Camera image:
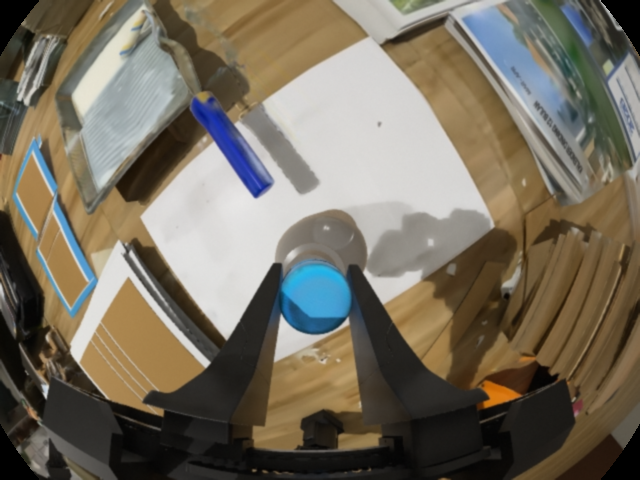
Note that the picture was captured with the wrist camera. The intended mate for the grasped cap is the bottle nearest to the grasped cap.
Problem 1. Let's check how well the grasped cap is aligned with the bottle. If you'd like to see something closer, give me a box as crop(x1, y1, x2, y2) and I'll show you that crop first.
crop(240, 220, 380, 360)
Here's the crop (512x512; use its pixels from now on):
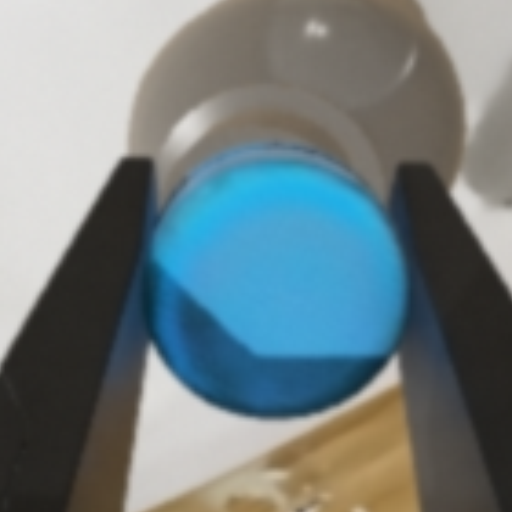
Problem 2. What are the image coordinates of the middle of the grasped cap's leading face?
[273, 265]
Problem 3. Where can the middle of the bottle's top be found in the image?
[254, 218]
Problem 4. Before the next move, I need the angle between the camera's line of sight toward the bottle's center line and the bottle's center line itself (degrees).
21
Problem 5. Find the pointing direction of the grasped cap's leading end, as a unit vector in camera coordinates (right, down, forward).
[-0.07, -0.03, 1.00]
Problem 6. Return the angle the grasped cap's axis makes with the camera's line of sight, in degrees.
14
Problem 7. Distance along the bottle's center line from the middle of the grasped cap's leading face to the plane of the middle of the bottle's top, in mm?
6.8 mm
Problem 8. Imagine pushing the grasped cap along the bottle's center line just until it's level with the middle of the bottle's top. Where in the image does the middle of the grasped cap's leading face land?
[277, 245]
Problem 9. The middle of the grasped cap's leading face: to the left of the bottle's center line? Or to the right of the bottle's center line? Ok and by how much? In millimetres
3.9 mm right
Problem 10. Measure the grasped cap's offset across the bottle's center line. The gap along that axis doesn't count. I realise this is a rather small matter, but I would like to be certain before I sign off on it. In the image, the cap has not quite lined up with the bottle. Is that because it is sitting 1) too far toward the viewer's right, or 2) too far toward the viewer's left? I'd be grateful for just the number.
1
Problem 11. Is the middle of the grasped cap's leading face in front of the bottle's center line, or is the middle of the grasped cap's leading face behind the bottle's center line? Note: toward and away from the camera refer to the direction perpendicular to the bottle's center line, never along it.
behind
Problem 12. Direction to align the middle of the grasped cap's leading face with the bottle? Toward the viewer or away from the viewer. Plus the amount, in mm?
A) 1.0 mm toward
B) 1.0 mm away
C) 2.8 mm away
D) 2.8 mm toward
D
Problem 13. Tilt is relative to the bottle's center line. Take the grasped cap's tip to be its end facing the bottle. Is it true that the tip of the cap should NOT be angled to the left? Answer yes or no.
yes
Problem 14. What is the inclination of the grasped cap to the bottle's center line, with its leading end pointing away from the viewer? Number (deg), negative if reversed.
+11
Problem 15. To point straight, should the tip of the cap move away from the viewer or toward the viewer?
toward
